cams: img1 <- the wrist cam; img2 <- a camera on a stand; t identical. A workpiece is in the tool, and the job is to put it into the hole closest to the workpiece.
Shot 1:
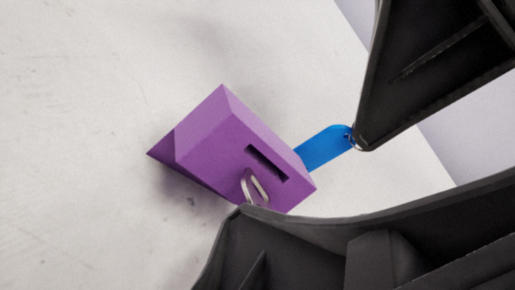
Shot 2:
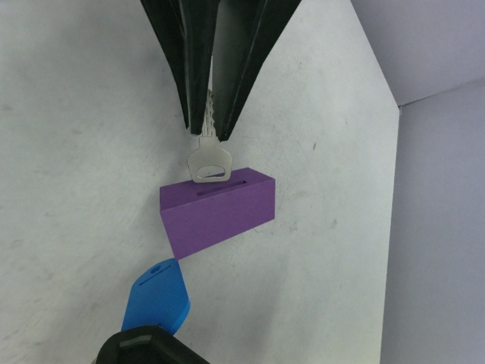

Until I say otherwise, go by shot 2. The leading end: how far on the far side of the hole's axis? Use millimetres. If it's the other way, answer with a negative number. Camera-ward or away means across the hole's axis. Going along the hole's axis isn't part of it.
7

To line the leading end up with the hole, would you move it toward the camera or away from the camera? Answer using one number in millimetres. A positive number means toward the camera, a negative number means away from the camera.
7

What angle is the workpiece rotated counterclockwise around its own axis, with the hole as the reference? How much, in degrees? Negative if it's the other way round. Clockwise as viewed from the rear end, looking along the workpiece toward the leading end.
-12.3

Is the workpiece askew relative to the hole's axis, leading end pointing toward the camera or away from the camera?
Toward

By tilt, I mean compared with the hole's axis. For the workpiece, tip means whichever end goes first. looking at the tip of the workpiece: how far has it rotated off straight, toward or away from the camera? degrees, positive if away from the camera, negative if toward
-12.5°

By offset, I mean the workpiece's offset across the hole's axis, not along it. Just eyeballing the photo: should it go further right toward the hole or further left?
It should go further right.

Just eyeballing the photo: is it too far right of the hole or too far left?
It's too far left.

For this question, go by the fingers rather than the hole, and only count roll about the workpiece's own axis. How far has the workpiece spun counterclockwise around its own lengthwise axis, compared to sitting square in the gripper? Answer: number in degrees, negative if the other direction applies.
-15.3

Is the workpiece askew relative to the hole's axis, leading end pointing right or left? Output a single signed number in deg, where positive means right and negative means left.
-5.0
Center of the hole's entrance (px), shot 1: x=267, y=164
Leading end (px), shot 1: x=258, y=182
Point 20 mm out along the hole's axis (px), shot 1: x=278, y=193
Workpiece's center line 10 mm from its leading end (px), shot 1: x=257, y=197
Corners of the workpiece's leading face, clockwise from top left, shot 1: x=245, y=166, x=249, y=164, x=270, y=196, x=266, y=198
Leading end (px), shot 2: x=212, y=182
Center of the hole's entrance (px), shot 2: x=222, y=187
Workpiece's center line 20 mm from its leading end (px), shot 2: x=209, y=146
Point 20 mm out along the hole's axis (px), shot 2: x=217, y=150
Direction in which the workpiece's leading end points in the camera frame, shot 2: [0.03, 0.99, 0.15]
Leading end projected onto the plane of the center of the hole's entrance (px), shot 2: x=212, y=184
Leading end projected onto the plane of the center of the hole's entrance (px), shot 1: x=257, y=180

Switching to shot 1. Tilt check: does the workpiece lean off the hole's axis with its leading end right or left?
Right

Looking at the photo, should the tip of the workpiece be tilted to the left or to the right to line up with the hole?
To the left.
